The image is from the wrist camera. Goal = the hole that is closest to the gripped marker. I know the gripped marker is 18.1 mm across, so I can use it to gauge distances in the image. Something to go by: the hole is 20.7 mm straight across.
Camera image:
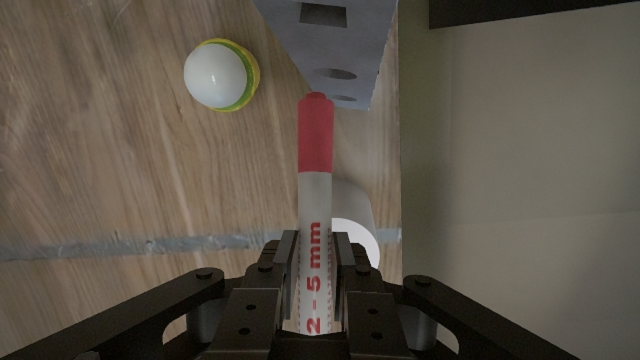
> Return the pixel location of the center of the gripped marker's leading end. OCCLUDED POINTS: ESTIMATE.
(315, 94)
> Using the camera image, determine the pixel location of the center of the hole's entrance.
(335, 74)
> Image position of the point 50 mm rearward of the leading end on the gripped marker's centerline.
(315, 198)
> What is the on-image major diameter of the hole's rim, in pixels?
43 px
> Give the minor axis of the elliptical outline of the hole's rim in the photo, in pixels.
10 px
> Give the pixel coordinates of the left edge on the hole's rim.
(314, 70)
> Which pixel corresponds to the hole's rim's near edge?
(337, 69)
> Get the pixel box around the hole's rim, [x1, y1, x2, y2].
[314, 68, 357, 79]
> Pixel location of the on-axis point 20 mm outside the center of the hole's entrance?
(329, 115)
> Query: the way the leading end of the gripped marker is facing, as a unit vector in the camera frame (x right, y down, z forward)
[0.00, -0.99, 0.11]
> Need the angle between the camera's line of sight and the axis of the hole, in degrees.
77.7°
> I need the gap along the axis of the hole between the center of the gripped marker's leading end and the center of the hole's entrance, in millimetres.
11.1 mm
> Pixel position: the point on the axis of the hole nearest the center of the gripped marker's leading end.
(332, 97)
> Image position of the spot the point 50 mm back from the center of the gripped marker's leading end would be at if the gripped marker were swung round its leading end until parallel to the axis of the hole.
(300, 196)
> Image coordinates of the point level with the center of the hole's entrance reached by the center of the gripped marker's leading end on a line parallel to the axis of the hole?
(318, 71)
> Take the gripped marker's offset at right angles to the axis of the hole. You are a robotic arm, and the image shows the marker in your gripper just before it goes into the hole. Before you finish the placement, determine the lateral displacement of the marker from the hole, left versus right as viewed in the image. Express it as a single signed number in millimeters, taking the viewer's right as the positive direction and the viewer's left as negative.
-8.2 mm
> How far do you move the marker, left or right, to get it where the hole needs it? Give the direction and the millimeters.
8.2 mm right
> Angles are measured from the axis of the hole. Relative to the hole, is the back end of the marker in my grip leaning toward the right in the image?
Yes
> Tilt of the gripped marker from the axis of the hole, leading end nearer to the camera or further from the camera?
further
